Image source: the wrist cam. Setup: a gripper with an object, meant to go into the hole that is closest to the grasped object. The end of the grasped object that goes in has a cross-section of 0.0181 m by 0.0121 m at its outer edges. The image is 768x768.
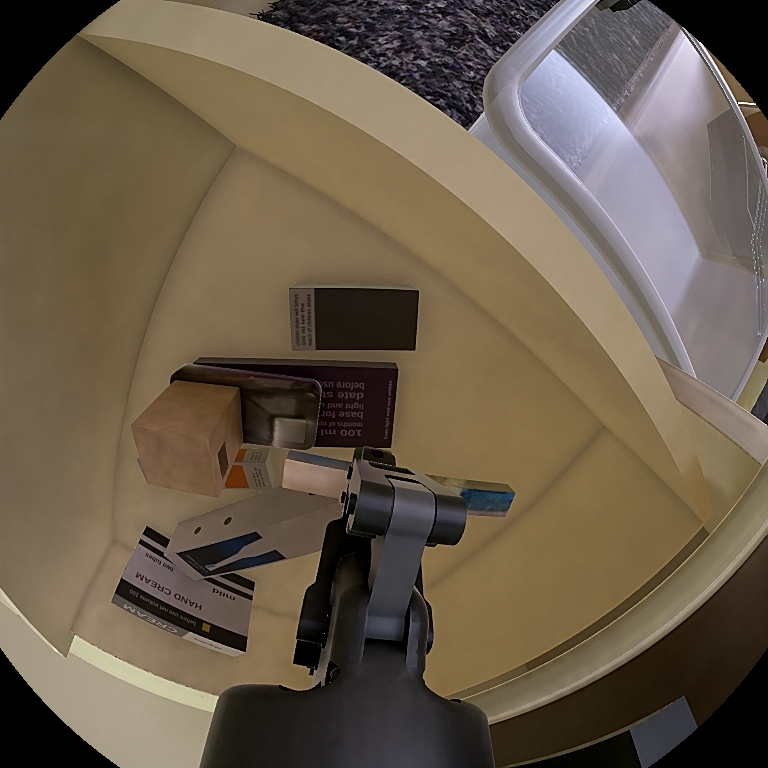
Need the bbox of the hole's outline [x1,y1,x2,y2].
[217, 440, 228, 480]
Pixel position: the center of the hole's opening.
(223, 460)
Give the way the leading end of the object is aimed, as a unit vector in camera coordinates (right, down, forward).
[-0.97, -0.21, -0.14]
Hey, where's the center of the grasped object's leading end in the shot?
(285, 468)
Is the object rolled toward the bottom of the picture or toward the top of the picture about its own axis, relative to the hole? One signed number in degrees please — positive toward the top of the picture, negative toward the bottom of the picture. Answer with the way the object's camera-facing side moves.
12
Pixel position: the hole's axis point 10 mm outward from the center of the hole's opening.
(240, 463)
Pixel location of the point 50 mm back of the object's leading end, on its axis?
(376, 485)
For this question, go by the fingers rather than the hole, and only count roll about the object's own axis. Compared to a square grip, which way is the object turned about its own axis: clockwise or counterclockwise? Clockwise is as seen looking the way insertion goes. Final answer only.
clockwise
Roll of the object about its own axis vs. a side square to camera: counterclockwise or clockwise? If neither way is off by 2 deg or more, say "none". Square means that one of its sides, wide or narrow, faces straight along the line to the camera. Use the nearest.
counterclockwise
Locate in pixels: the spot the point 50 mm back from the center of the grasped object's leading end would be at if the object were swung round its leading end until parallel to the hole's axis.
(377, 475)
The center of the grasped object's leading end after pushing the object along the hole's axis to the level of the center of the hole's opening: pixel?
(223, 460)
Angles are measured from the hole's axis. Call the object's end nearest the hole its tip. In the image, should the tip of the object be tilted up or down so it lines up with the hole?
down
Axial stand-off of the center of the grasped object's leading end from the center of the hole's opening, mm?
35.6 mm
